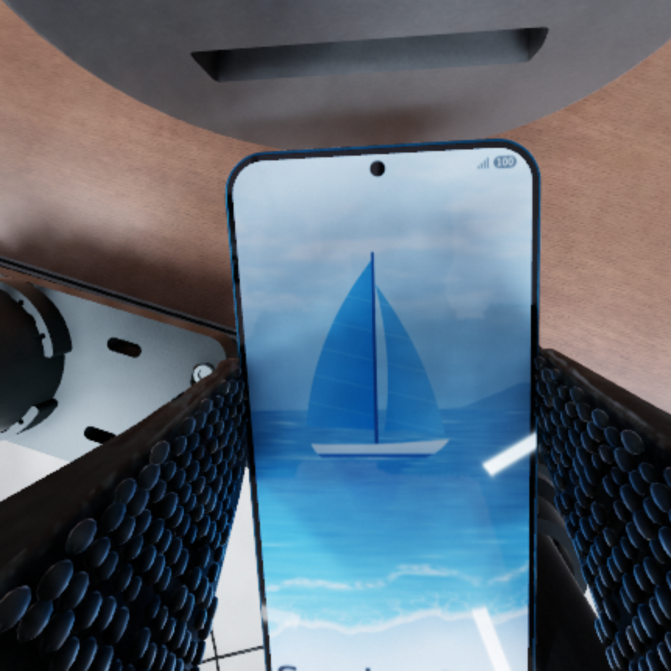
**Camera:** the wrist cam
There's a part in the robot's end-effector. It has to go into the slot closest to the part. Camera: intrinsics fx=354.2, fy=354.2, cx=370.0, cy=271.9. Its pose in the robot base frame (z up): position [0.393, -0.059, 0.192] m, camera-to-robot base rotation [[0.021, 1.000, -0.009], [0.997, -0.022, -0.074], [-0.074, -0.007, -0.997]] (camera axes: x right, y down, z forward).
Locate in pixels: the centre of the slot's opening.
[366, 57]
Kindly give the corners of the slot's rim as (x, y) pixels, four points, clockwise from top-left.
[187, 52], [554, 26], [531, 62], [215, 82]
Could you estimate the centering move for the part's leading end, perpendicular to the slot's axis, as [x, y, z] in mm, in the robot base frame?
[0.0, -3.1, 2.7]
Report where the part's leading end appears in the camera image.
[381, 146]
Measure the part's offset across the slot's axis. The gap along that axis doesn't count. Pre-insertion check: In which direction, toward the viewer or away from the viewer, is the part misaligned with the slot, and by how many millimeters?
Away from the viewer, 2.5 mm
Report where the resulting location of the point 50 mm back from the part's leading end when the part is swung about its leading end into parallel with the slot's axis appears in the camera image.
[386, 350]
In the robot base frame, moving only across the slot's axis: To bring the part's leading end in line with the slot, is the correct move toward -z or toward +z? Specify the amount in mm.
+z, 2.7 mm
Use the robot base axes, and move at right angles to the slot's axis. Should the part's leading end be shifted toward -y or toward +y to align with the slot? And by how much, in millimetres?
-y, 3.1 mm
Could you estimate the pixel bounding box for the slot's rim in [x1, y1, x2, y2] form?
[187, 26, 554, 82]
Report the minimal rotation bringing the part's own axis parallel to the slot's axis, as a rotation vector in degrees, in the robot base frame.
[0, -7, 0]
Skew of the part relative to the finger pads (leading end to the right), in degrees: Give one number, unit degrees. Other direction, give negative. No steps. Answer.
1
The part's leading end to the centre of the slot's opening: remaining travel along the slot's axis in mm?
20.4 mm
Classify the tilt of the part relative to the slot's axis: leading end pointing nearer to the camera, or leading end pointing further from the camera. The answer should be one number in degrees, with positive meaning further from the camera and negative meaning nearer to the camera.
-7
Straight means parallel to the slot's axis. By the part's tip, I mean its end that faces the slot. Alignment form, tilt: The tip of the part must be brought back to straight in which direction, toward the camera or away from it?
The tip must be brought back 7° away from the camera.
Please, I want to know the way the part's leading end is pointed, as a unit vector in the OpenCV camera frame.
[-0.03, -0.99, -0.11]
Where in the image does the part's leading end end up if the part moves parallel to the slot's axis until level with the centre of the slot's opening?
[379, 63]
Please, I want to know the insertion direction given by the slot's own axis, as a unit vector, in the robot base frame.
[-1.00, 0.00, 0.00]
